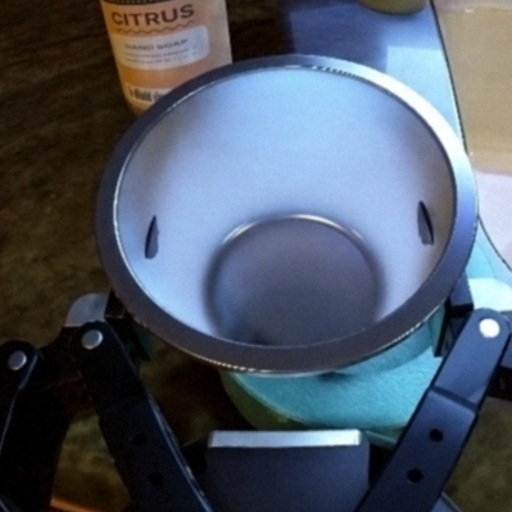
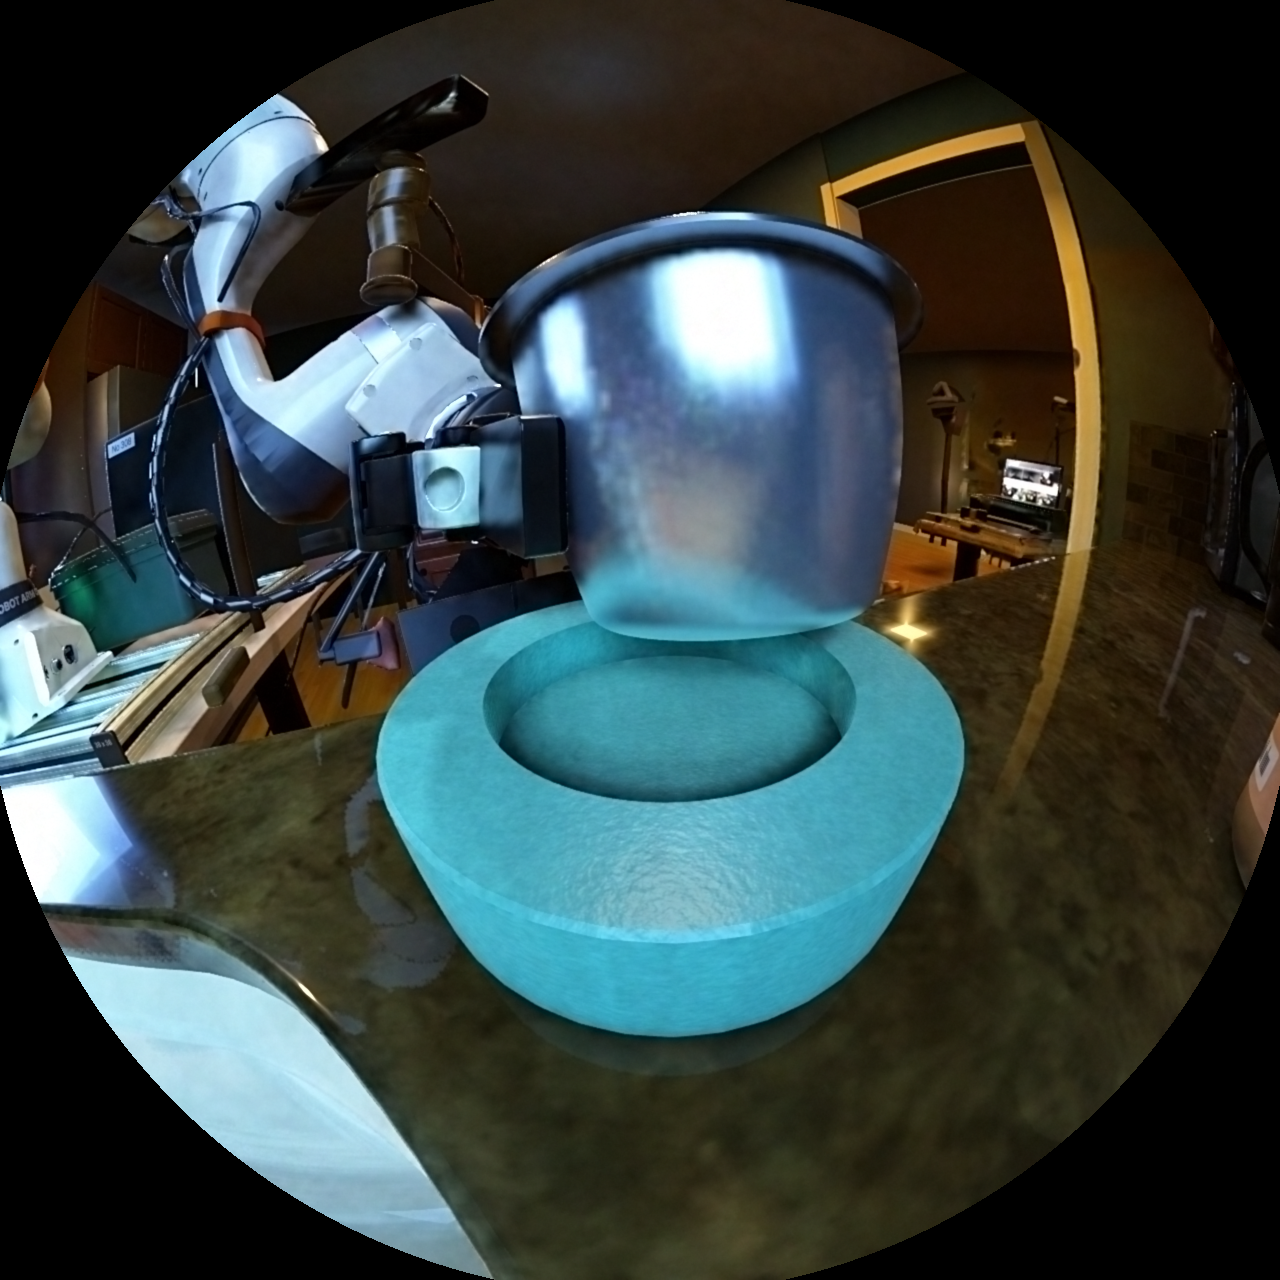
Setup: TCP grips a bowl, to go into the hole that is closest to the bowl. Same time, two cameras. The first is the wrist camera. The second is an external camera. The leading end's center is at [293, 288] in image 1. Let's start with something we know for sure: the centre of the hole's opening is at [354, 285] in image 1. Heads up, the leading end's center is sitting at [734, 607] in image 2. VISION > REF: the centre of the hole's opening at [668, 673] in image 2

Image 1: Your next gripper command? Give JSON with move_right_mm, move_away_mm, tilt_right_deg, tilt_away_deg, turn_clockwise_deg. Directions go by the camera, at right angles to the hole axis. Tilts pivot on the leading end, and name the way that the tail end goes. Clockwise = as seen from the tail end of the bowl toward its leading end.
{"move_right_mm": 20.4, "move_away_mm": 7.4, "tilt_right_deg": 1, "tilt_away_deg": 10, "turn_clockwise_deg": 0}
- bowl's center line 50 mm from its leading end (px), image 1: [284, 198]
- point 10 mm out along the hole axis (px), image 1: [357, 267]
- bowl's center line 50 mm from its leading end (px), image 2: [708, 373]
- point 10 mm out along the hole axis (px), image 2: [667, 621]
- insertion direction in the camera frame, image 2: [0.05, 0.92, 0.39]
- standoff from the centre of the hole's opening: 7 mm
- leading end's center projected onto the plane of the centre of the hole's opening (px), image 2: [733, 636]
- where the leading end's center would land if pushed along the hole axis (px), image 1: [293, 300]
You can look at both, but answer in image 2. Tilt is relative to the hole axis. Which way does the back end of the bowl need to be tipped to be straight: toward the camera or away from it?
The back end needs to be tipped toward the camera.
